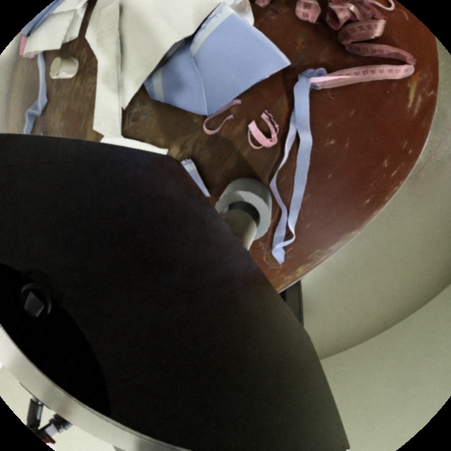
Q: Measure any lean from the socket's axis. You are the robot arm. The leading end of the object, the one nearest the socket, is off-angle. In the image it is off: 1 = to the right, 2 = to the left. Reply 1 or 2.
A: 1

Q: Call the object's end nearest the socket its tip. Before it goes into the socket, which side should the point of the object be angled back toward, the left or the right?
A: It should be angled back toward the left.

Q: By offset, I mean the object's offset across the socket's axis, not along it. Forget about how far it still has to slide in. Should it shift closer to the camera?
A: Yes

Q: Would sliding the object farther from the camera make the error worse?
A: Yes
